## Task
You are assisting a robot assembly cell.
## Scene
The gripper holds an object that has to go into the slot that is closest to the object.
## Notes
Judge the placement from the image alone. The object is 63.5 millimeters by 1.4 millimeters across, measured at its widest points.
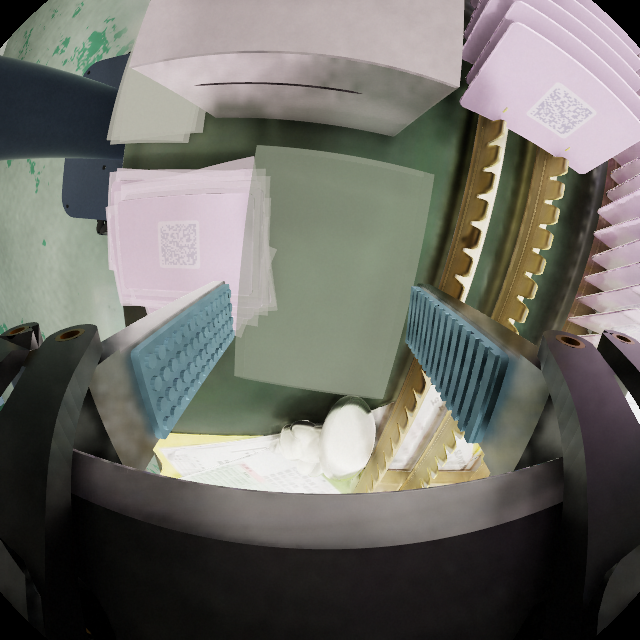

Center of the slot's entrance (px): (274, 83)
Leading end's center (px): (346, 154)
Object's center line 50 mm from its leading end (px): (324, 292)
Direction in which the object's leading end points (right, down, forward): [0.15, -0.93, -0.33]
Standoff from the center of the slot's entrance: 26 mm
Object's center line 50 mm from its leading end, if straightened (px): (324, 289)
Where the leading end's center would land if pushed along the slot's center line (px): (357, 89)

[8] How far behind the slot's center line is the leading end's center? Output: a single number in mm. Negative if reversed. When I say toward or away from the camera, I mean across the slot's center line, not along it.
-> -6

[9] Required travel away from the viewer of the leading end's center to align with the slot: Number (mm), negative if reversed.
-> +6

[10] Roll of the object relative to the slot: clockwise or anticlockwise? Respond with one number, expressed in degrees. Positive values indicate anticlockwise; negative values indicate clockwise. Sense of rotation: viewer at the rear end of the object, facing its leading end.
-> +2

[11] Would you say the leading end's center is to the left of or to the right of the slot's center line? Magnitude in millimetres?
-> Right, 29 mm

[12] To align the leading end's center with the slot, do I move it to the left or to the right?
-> Left

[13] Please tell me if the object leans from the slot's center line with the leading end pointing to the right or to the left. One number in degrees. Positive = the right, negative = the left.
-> +1
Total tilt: 5 degrees
